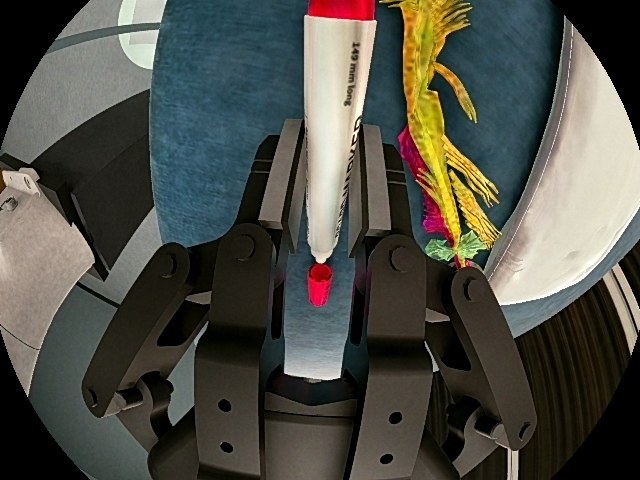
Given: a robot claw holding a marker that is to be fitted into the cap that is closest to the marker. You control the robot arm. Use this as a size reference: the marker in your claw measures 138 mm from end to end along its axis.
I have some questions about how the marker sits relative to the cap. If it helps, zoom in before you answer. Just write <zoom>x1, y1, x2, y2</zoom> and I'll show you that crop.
<zoom>260, 200, 360, 300</zoom>
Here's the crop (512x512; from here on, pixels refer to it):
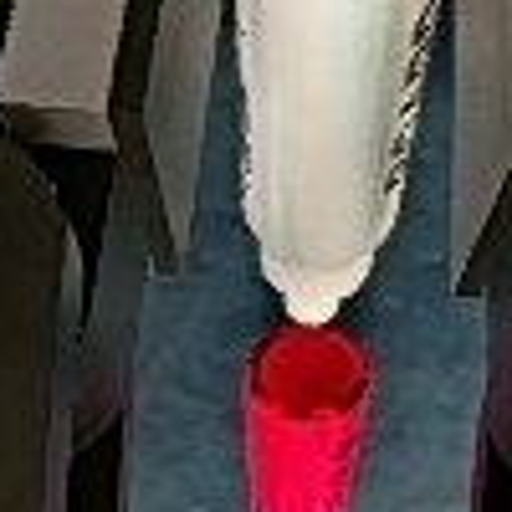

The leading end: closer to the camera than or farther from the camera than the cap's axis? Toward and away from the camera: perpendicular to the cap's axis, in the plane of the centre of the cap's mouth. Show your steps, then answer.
Leading end at [309, 323], cap at [307, 371]
Gap along the axis ≈ 14.3 mm
Pushed straight in, it lands at [304, 388]
Its miss has a component of 17.0 px closer to the camera
Scale that way ≈ 6.07 px/mm
Offset = 17.0 / 6.07 = 2.8 mm
Answer: closer

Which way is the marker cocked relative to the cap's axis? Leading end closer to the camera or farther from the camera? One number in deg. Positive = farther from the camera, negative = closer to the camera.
14
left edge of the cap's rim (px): [259, 367]
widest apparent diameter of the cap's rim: 94 px
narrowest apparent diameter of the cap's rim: 76 px
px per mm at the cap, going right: 7.4
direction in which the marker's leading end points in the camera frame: [-0.03, 0.48, 0.87]
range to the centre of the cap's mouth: 16.0 cm
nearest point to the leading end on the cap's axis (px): [311, 306]
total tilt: 14°
